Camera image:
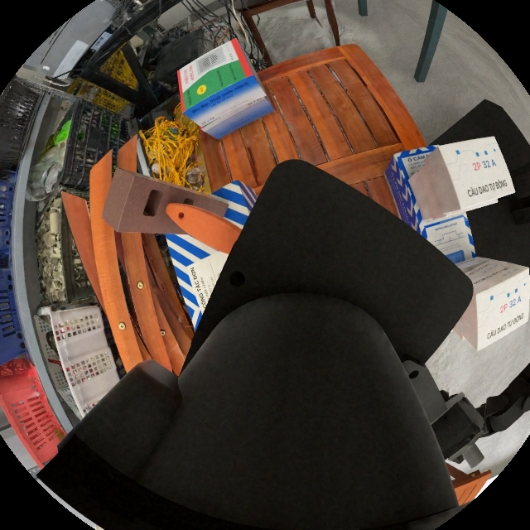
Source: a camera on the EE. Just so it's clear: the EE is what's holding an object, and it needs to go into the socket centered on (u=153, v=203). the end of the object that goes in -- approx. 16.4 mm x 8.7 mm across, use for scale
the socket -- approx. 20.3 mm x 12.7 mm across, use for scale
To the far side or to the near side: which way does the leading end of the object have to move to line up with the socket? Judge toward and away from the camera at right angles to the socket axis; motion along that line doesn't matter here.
Near side

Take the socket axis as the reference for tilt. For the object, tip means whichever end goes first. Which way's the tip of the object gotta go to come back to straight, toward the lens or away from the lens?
Away

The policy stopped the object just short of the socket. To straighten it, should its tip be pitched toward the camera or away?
Its tip should be pitched away from the camera.
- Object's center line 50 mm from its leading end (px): (222, 235)
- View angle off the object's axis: 59 degrees
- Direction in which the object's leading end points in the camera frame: [-0.88, -0.47, 0.02]
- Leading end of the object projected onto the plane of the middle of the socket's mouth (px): (166, 205)
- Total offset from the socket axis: 14.1 mm
